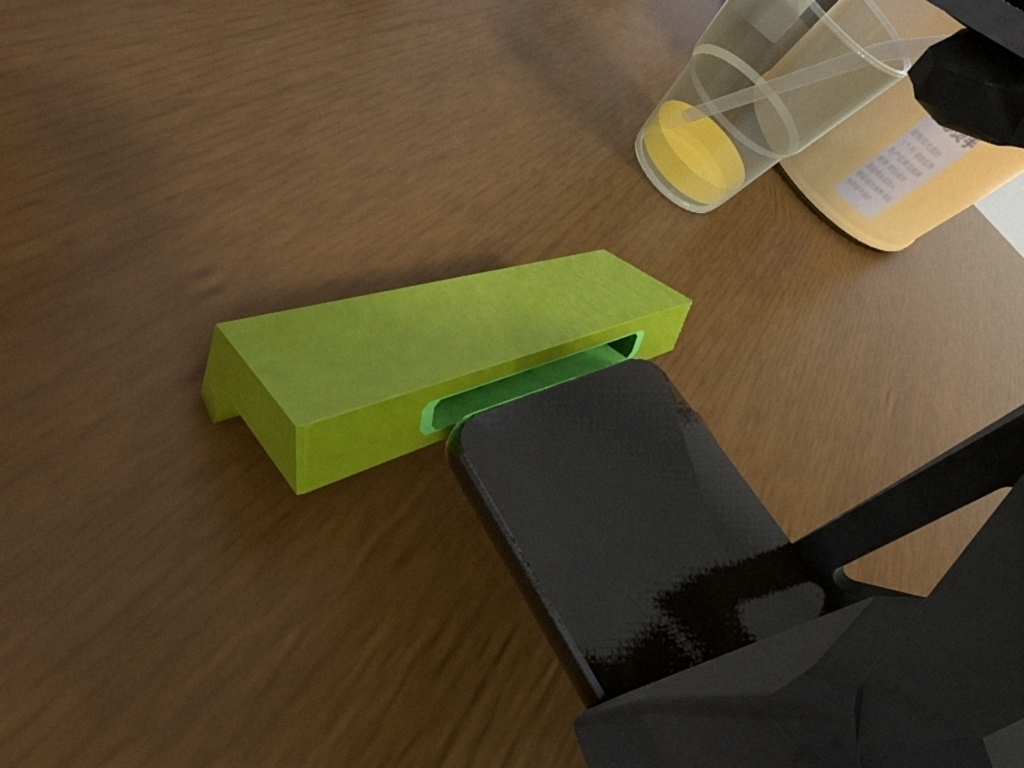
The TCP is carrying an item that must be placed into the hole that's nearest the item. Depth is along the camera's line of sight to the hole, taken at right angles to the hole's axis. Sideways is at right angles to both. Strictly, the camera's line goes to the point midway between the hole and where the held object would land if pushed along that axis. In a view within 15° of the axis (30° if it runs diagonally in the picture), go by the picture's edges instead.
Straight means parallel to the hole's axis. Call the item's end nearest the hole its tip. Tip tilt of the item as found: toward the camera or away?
As found, the tip is tilted 13° toward the camera.
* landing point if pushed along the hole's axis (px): [542, 380]
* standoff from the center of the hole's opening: 4.3 mm
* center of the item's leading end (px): [553, 388]
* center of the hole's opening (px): [547, 375]

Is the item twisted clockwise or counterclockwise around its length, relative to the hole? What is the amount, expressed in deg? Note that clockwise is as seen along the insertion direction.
counterclockwise, 1 deg

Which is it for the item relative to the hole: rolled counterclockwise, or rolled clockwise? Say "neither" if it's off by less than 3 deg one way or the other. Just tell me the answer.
neither
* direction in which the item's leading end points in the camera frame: [-0.51, -0.80, 0.32]
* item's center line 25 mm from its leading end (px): [606, 469]

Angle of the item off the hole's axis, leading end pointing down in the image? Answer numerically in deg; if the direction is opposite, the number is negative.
-17

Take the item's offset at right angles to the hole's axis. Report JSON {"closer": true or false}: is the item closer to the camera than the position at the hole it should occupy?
{"closer": true}
